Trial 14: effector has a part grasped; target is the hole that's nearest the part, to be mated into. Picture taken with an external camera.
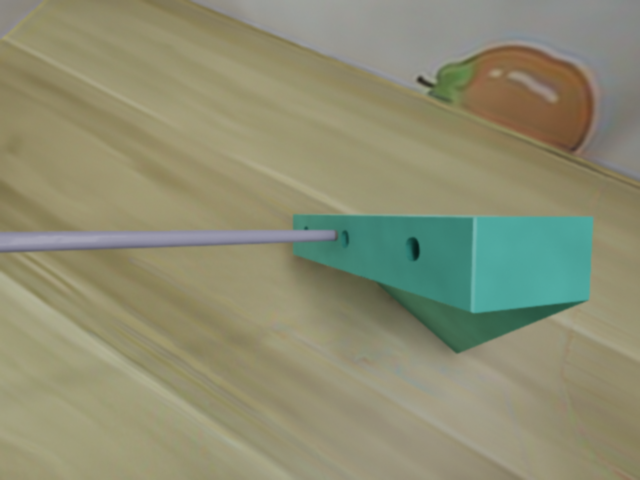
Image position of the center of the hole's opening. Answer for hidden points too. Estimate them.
(344, 239)
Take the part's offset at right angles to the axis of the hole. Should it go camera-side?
Yes.
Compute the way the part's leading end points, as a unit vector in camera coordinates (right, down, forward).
[0.93, -0.02, 0.37]
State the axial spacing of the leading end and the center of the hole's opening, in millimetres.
2.3
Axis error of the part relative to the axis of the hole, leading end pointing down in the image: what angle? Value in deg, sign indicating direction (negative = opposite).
0
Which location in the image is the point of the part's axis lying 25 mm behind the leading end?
(269, 236)
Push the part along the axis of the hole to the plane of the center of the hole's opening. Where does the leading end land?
(341, 235)
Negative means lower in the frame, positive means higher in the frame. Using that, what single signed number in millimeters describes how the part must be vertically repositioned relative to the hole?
-1.5 mm
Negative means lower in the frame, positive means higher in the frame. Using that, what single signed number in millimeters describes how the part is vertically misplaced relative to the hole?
+1.5 mm
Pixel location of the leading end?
(336, 235)
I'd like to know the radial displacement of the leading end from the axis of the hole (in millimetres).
3.0
